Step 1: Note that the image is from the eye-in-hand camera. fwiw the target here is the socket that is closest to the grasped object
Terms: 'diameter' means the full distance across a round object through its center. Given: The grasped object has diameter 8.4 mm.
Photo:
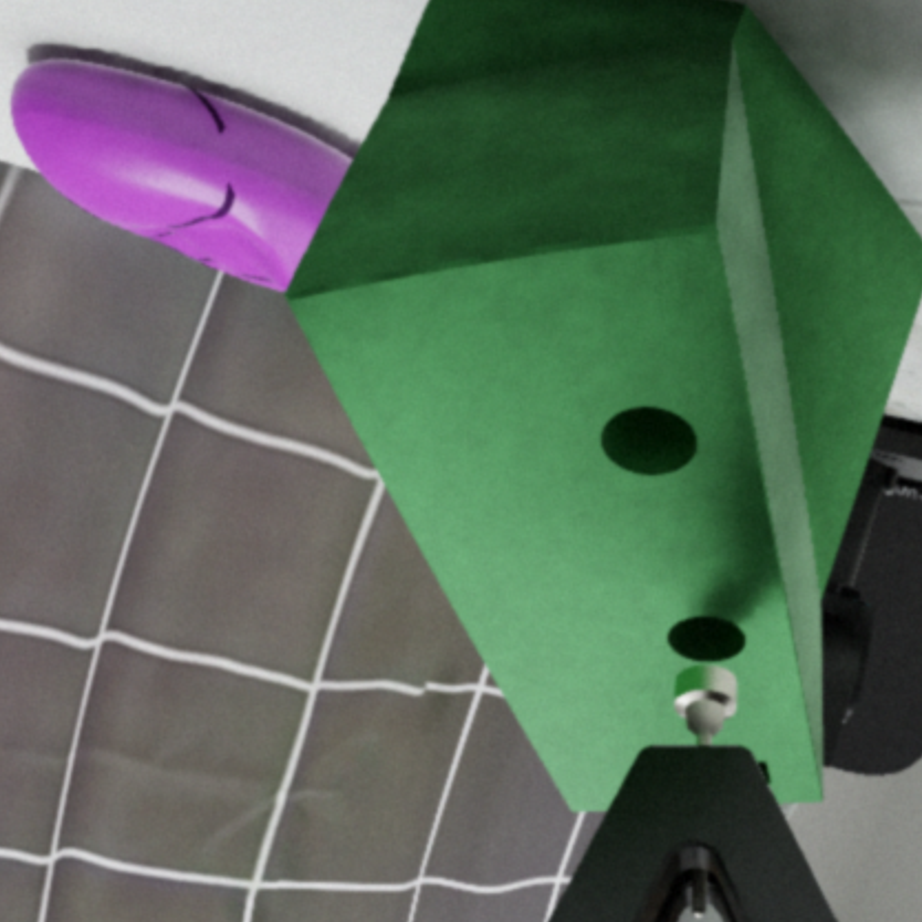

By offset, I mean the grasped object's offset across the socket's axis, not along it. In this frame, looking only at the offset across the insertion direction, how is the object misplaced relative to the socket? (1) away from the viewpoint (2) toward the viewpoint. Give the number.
2
